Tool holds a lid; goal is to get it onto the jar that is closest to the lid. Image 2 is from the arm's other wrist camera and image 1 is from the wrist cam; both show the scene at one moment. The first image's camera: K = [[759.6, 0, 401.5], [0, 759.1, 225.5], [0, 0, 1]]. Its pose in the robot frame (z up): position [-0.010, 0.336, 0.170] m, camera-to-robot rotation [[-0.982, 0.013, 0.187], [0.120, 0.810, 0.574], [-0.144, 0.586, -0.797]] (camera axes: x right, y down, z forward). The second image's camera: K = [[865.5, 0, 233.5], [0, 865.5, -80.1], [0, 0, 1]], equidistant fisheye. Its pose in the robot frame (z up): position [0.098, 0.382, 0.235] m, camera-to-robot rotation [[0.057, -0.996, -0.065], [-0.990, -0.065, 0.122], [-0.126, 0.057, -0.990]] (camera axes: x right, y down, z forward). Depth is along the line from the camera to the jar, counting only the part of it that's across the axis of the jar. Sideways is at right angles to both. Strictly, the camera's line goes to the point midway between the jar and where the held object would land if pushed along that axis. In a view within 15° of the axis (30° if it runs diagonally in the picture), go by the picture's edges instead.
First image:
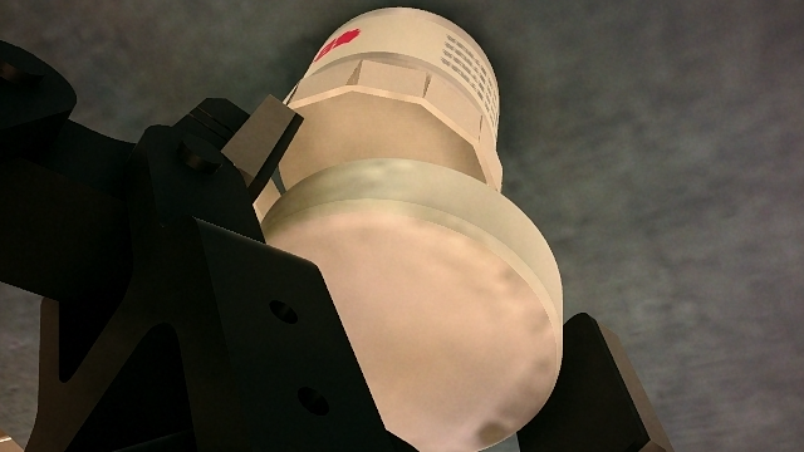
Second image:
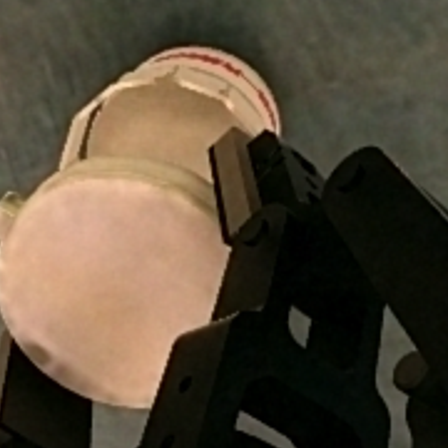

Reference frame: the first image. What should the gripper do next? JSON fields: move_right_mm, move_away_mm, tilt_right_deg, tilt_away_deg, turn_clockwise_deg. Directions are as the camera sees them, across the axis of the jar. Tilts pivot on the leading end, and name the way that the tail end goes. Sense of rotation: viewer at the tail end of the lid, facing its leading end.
{"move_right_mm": -9.7, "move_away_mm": 3.4, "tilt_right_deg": 2, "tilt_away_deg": 1, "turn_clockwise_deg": 0}
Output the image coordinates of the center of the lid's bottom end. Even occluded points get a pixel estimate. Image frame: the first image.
(402, 293)
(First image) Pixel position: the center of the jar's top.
(371, 202)
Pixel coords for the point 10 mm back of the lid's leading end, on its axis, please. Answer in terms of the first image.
(392, 333)
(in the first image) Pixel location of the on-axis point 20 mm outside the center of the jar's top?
(352, 265)
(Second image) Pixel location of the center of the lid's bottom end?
(135, 271)
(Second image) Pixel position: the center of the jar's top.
(163, 181)
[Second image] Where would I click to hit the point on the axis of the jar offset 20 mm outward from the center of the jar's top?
(144, 213)
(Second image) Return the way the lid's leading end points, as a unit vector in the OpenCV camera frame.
[0.10, -0.04, 0.99]
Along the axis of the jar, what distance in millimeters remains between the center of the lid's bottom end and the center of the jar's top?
28 mm
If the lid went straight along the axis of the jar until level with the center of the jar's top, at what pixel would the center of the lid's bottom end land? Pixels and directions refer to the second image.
(161, 221)
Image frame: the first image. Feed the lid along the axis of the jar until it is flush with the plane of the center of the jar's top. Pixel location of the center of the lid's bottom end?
(422, 201)
